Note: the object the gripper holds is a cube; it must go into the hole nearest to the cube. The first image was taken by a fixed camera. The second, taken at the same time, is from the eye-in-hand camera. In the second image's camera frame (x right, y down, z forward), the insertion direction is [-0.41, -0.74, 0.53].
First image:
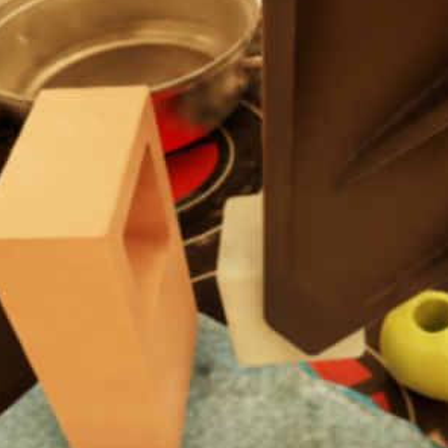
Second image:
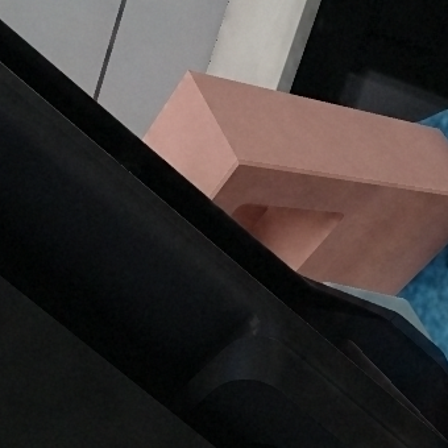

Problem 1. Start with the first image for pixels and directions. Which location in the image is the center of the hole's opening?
[149, 236]

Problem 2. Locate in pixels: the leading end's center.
[230, 280]

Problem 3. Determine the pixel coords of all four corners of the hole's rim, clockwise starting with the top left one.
[148, 138], [170, 235], [150, 336], [121, 238]

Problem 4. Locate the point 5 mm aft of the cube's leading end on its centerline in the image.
[256, 278]

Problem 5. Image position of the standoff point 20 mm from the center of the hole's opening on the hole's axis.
[256, 234]

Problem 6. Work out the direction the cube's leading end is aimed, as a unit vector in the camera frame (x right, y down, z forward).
[-0.99, 0.10, 0.12]

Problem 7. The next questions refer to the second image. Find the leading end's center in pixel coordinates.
[322, 330]

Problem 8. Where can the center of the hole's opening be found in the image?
[255, 258]

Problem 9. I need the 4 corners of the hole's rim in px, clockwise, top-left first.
[241, 201], [347, 213], [266, 303], [161, 303]

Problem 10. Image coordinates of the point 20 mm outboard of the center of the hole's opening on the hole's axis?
[304, 351]

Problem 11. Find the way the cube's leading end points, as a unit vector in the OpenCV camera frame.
[-0.37, -0.71, 0.60]

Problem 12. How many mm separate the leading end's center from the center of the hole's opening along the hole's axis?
14.3 mm

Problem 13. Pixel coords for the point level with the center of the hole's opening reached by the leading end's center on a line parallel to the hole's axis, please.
[288, 267]

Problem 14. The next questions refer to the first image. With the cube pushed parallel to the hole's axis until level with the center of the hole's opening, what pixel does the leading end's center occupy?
[156, 281]

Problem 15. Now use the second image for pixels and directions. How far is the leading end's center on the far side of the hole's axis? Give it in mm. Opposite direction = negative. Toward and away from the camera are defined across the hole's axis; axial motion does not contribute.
9.2

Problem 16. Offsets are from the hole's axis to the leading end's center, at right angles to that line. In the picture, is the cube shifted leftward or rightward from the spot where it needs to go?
It's shifted rightward.

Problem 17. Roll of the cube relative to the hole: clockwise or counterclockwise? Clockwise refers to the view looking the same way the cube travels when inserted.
Clockwise

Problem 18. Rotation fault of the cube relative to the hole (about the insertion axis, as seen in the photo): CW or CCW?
CW

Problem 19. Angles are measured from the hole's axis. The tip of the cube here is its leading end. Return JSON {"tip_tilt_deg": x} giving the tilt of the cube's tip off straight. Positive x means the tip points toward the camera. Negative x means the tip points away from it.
{"tip_tilt_deg": -5}

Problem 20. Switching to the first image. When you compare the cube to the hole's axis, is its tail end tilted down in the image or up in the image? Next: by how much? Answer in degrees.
Up, 5°

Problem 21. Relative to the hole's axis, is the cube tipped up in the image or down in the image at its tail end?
Up
